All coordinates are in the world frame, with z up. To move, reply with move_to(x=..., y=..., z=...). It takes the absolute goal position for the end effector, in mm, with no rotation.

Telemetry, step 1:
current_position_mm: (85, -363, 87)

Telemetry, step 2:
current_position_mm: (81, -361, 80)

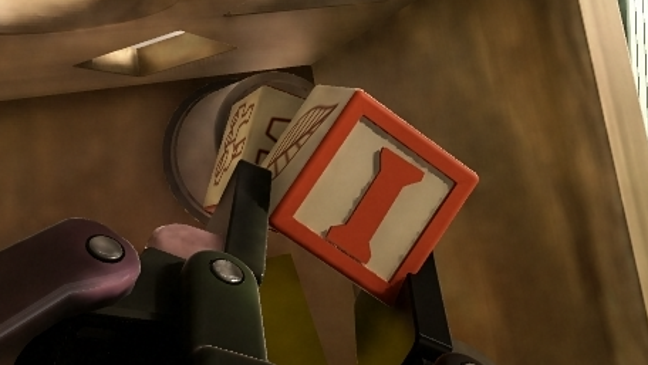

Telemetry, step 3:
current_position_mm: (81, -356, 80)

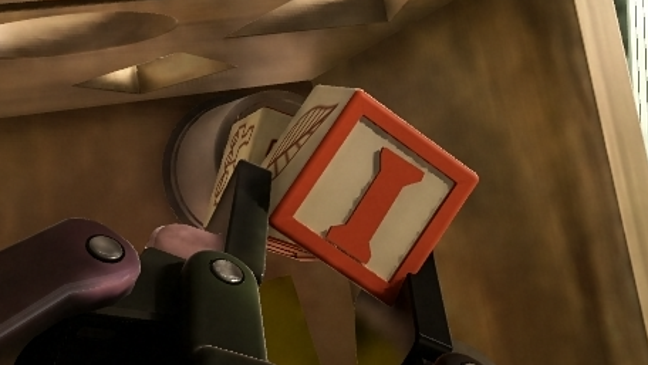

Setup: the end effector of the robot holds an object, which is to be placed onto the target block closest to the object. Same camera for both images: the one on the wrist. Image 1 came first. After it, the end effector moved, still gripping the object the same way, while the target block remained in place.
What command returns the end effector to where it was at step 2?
move_to(x=81, y=-361, z=80)
